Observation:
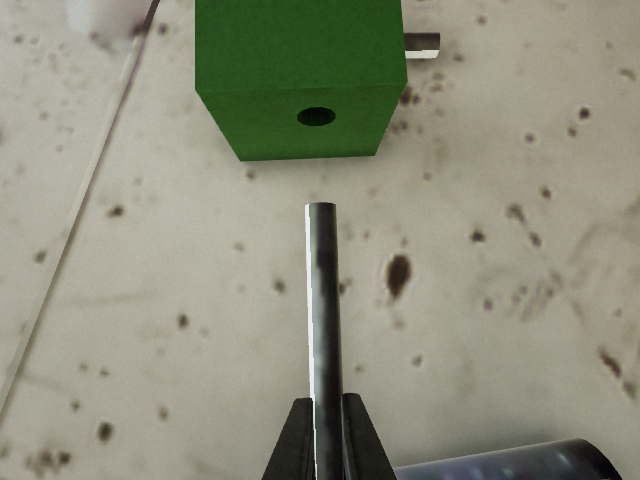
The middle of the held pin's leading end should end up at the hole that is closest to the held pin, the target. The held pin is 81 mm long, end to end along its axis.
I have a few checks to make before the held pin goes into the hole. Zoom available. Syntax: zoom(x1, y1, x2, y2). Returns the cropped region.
zoom(200, 80, 480, 360)
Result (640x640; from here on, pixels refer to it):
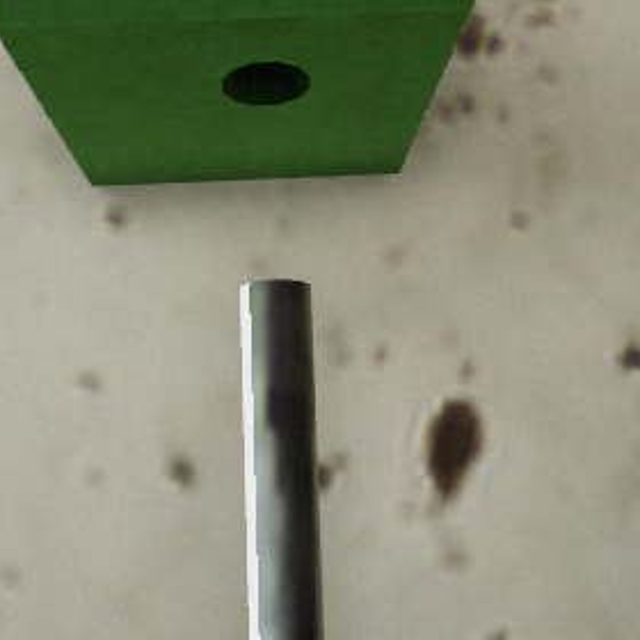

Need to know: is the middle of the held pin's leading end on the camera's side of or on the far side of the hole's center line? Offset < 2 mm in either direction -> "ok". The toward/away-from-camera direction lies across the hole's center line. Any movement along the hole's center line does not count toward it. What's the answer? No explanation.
ok

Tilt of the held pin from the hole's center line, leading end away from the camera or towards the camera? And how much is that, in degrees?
towards, 0.1°
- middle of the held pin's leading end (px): (275, 287)
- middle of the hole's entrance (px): (266, 85)
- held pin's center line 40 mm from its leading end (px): (286, 611)
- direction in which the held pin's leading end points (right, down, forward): [-0.03, -0.99, 0.13]

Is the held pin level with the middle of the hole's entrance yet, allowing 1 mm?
no
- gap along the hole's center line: 27.1 mm
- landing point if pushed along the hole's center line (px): (265, 87)
